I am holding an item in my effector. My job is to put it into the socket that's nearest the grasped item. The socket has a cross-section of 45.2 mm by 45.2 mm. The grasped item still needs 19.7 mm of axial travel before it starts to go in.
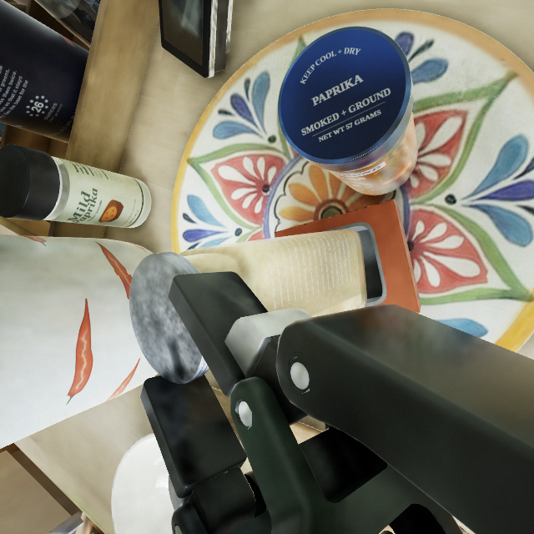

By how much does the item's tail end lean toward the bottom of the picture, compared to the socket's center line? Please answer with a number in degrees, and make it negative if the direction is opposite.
7.0

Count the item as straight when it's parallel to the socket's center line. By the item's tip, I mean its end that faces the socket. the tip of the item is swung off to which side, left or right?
right

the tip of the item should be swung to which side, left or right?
left

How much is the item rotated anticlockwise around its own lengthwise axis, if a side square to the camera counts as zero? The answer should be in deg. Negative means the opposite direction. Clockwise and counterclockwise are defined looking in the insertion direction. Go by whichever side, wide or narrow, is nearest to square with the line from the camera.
-12.9

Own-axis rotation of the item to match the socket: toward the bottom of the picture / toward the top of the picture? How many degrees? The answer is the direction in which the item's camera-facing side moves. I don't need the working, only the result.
Up, 8.9°

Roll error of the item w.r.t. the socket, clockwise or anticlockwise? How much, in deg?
Clockwise, 8.9°
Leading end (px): [329, 270]
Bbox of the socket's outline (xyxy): [295, 222, 385, 312]
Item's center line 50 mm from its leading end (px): [270, 288]
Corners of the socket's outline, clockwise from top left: [295, 241], [368, 222], [385, 300], [310, 312]
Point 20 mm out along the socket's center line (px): [329, 270]
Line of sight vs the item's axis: 32.2°
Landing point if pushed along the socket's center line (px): [337, 269]
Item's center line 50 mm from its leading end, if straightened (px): [298, 275]
